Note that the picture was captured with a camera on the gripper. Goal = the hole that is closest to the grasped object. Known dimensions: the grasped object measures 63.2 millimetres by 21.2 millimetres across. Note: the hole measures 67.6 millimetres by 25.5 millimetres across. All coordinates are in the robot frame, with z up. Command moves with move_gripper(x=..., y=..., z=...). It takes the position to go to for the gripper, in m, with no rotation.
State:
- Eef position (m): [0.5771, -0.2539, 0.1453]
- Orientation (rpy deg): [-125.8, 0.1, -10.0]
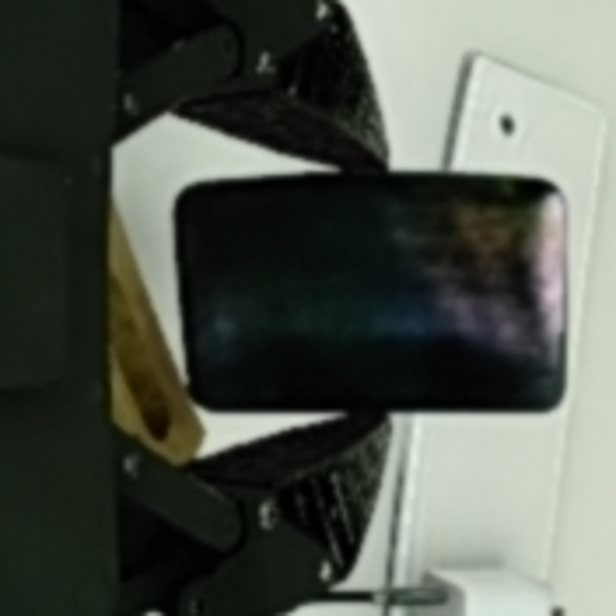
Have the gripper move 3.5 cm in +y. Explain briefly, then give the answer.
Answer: Now at [0.5771, -0.2539, 0.1453]
Move by [0.0000, 0.0350, 0.0000]
x: 0.5771 + 0.0000 = 0.5771
y: -0.2539 + 0.0350 = -0.2189
z: 0.1453 + 0.0000 = 0.1453
So: move_gripper(x=0.5771, y=-0.2189, z=0.1453)
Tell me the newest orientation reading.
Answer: [-125.8, 0.1, -10.0]
